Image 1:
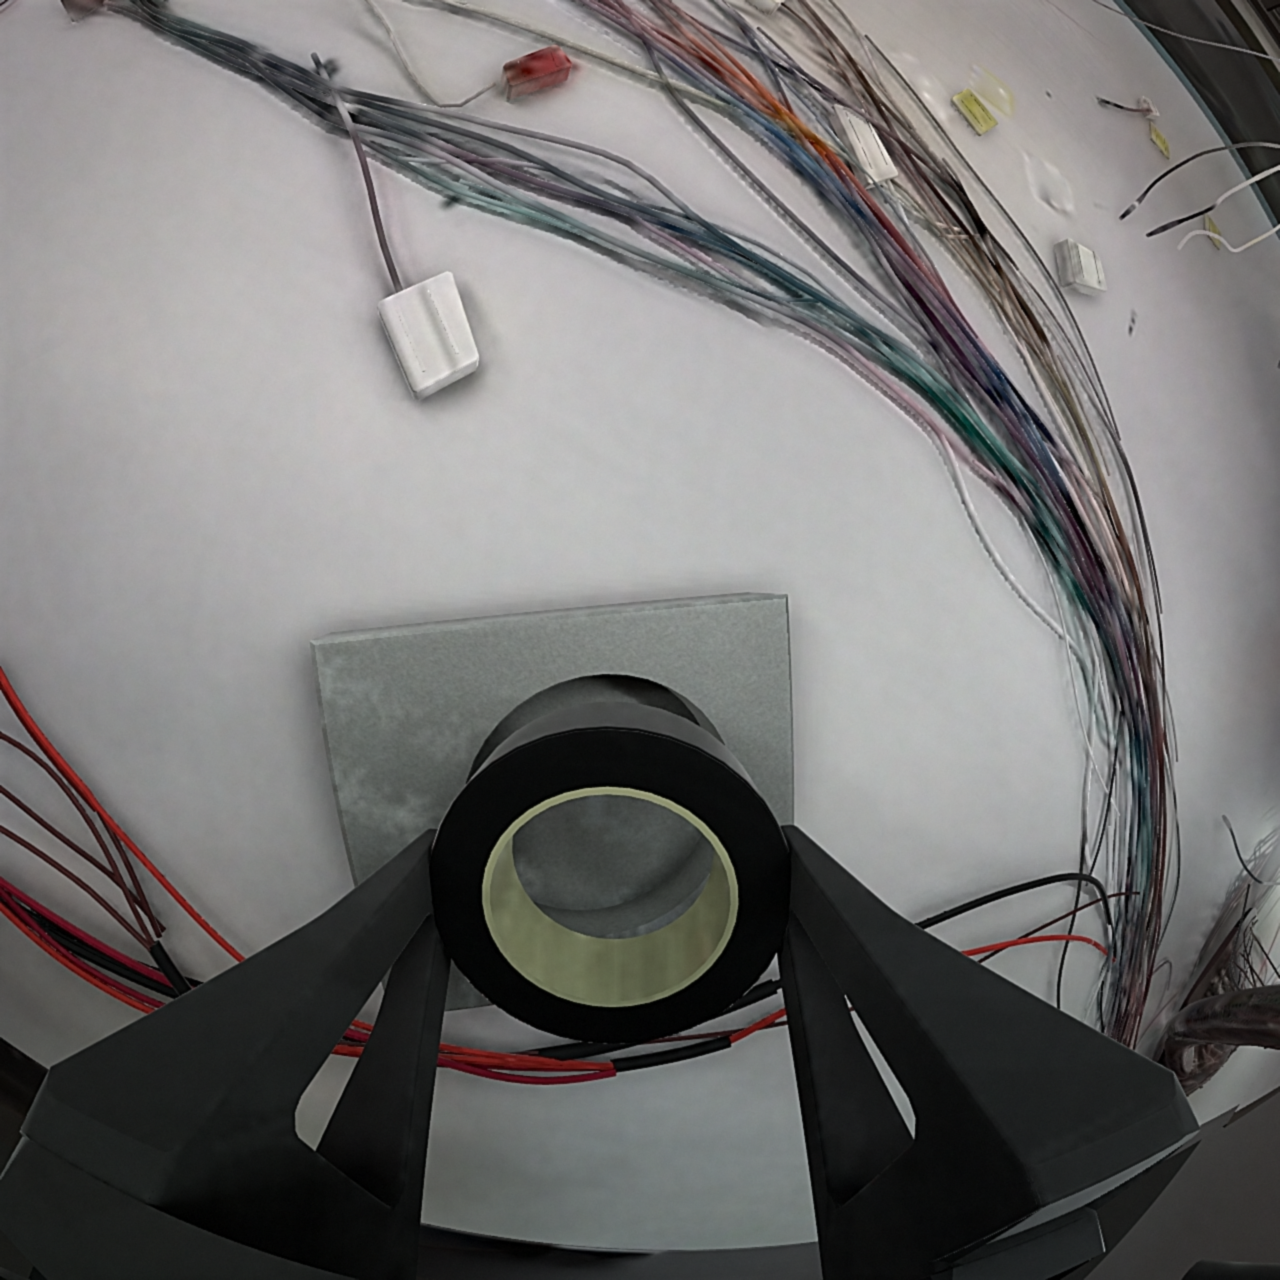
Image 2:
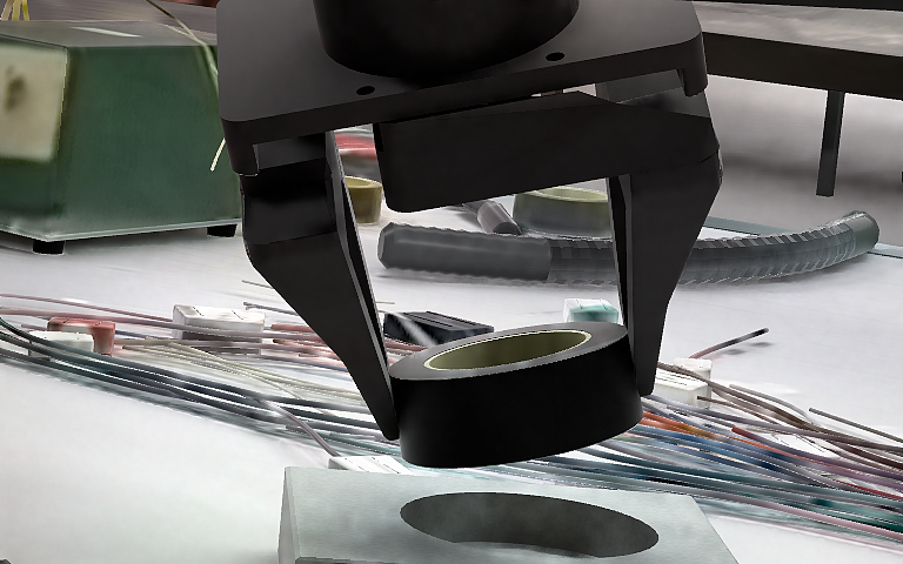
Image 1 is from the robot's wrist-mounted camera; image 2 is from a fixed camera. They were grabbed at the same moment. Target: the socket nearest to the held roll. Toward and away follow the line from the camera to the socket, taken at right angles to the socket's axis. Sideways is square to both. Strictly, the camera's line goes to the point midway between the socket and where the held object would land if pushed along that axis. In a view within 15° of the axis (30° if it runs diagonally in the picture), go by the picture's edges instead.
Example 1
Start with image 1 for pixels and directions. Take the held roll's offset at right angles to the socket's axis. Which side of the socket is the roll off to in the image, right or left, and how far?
Left, 3.0 mm

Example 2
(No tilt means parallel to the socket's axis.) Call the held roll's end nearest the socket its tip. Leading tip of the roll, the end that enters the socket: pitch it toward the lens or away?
Toward the lens

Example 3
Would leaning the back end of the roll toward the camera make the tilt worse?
Yes

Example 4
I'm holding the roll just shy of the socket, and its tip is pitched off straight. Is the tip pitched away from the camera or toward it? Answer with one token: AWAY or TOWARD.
AWAY

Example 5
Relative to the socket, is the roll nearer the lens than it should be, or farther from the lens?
Nearer

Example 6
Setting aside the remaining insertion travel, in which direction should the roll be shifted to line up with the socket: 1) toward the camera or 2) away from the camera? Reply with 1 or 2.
2

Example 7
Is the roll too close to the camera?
Yes.

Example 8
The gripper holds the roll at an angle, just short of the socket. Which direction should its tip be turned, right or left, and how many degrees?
Left, 13 degrees
